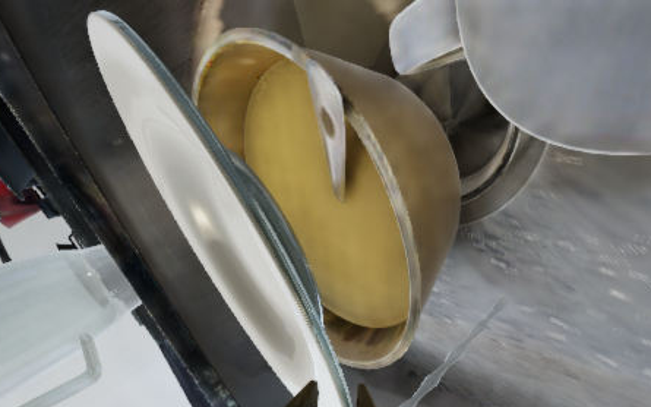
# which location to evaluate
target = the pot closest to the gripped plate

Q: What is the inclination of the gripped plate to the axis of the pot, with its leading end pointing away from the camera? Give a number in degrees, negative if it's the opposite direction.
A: -7

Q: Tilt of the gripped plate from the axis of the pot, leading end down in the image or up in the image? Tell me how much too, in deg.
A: 1° up

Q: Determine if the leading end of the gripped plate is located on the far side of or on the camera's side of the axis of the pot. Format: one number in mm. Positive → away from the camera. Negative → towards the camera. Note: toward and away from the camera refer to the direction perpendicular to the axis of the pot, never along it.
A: -2.5

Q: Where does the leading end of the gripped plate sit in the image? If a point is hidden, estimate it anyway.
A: [264, 247]

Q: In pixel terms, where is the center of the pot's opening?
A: [281, 238]

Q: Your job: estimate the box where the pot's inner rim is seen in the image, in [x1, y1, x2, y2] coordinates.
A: [198, 43, 407, 363]

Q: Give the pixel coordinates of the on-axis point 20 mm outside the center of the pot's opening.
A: [255, 252]

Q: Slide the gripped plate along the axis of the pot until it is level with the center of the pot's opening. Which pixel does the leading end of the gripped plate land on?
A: [283, 237]
